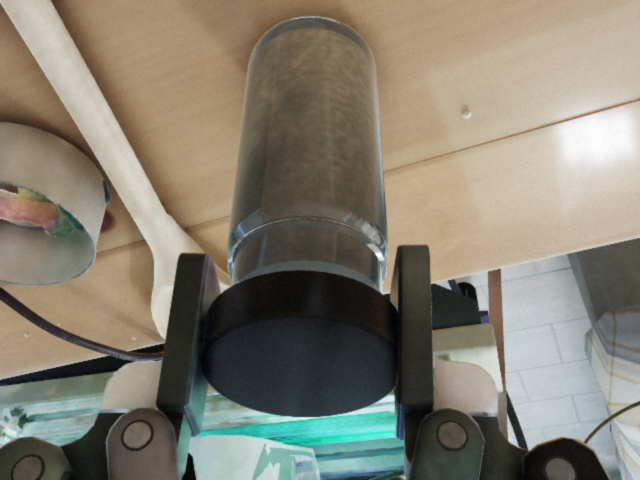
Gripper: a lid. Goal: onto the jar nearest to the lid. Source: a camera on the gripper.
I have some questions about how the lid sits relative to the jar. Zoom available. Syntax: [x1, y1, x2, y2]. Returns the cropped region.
[170, 150, 440, 420]
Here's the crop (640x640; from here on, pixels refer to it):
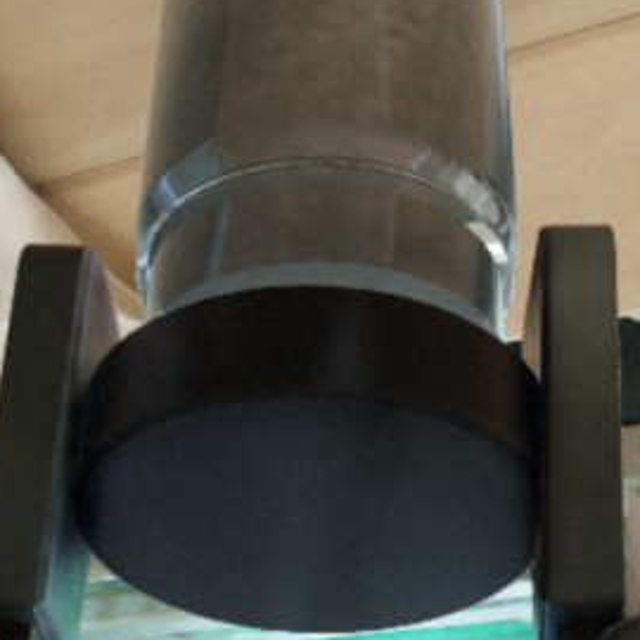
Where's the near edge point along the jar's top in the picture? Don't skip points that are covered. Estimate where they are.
(326, 261)
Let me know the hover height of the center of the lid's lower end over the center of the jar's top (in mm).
7.8
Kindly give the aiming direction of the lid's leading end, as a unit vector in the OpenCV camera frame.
[0.01, -0.76, 0.65]
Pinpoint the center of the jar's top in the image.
(323, 367)
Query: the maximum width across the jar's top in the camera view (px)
365
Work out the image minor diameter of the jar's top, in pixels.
193
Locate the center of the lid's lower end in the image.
(316, 425)
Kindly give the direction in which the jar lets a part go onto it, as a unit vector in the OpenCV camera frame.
[0.01, -0.79, 0.61]
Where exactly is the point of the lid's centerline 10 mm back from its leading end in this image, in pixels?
(313, 520)
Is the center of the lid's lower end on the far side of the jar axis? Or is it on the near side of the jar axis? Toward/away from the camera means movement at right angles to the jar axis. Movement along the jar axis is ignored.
Near side
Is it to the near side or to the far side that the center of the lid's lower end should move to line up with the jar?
Far side
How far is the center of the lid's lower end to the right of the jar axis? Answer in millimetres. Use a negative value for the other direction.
-0.5
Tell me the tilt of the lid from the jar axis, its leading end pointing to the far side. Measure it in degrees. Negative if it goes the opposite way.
3
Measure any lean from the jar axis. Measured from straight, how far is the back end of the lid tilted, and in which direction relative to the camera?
3°, toward the camera
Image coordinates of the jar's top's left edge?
(140, 363)
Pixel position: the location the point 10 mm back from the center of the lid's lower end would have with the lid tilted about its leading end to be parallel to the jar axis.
(314, 523)
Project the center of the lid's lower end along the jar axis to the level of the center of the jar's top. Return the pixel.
(318, 354)
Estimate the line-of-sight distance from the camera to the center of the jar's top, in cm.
15.3 cm
